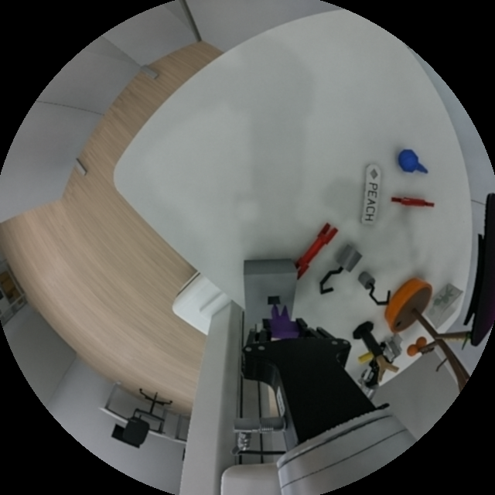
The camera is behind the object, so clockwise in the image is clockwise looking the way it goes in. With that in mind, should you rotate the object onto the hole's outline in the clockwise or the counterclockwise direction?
Rotate it in the counterclockwise direction.
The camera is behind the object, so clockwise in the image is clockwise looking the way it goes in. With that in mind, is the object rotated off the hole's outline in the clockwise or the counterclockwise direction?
It's rotated off in the clockwise direction.
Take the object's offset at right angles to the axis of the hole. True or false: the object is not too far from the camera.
False
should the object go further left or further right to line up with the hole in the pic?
further left
